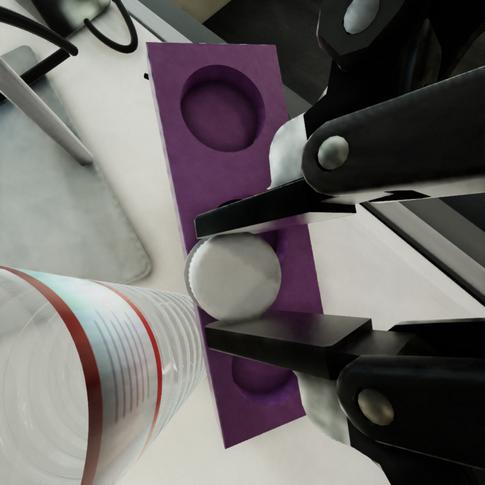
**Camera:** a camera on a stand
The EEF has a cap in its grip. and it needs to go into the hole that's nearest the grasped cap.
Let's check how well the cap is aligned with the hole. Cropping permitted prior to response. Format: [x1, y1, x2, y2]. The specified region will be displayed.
[90, 140, 360, 410]
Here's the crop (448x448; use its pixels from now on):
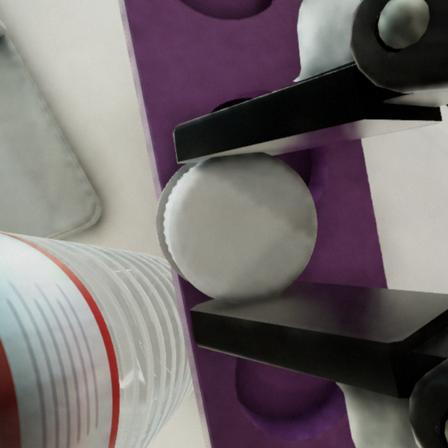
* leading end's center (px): (226, 220)
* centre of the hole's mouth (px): (263, 161)
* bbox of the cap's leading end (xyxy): [156, 151, 290, 290]
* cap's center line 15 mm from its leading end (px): (245, 226)
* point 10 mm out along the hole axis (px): (278, 159)
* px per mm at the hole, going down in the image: 4.3
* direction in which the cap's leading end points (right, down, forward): [-0.27, 0.04, 0.96]
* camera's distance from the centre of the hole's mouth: 10.3 cm
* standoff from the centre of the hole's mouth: 11.8 mm
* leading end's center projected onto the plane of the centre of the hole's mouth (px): (214, 215)
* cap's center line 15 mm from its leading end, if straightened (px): (246, 228)
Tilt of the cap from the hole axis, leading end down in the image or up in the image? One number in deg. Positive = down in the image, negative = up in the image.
1
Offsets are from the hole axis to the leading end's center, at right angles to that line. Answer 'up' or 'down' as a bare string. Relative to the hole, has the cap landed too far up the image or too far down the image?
down
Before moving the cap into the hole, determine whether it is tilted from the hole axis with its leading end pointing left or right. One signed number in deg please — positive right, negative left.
1
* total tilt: 1 degree
